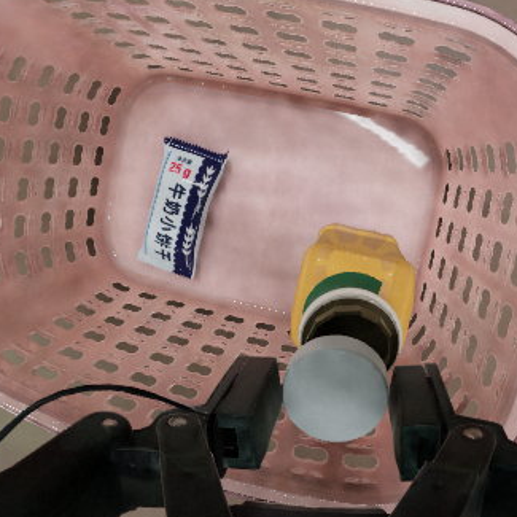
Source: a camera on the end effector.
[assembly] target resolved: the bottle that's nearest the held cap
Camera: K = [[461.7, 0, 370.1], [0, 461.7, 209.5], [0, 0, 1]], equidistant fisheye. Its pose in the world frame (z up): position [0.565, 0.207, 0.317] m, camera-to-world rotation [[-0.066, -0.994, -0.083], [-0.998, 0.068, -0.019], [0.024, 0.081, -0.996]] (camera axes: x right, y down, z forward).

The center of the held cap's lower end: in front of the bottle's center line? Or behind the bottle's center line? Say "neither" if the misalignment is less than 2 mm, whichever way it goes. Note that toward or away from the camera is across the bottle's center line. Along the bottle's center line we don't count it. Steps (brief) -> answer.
Leading end at (336, 383), bottle at (349, 352)
Gap along the axis ≈ 3.2 mm
Pushed straight on, it lands at (336, 379)
Its miss has a component of 28.4 px away from the viewer
Scale that way ≈ 2.39 px/mm
Offset = 28.4 / 2.39 = 11.9 mm
So: Behind
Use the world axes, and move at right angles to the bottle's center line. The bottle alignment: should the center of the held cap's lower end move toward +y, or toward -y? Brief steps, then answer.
Move to the right ≈ 3.9 mm, along [-0.15, -0.99, 0.00]
Move away from the viewer ≈ -11.9 mm, along [-0.99, 0.15, 0.00]
y: 3.9 × -0.99 + -11.9 × 0.15 = -5.6 mm
So: -y
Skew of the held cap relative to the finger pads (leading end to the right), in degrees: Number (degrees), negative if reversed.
0
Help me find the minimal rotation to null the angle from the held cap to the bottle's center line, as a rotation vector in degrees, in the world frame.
[0, -2, 0]
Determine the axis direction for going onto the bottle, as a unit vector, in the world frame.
[0.00, 0.00, -1.00]
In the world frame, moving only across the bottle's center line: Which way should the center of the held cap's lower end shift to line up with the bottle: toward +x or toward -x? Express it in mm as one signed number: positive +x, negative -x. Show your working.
Move to the right ≈ 3.9 mm, along [-0.15, -0.99, 0.00]
Move away from the viewer ≈ -11.9 mm, along [-0.99, 0.15, 0.00]
x: 3.9 × -0.15 + -11.9 × -0.99 = 11.2 mm
So: 11.2
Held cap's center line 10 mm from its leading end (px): (335, 394)
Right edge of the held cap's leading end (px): (388, 387)
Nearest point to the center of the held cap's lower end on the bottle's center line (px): (349, 355)
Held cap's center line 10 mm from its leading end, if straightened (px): (335, 395)
